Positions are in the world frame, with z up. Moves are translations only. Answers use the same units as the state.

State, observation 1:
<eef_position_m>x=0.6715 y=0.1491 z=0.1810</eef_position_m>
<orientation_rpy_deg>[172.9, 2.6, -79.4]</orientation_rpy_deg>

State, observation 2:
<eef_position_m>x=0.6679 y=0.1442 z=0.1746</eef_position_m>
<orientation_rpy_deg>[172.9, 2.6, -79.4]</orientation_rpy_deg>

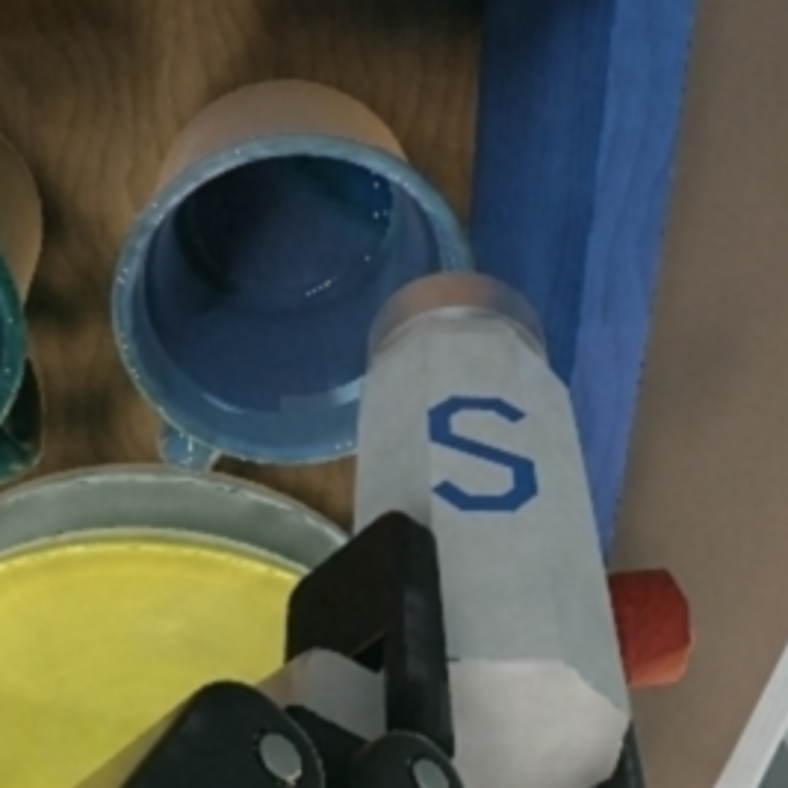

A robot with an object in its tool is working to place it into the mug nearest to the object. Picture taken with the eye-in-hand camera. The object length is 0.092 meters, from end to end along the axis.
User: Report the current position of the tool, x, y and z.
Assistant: x=0.6679 y=0.1442 z=0.1746
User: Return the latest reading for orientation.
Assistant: [172.9, 2.6, -79.4]
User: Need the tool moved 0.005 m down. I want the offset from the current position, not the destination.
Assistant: x=0.0000 y=0.0000 z=-0.0050
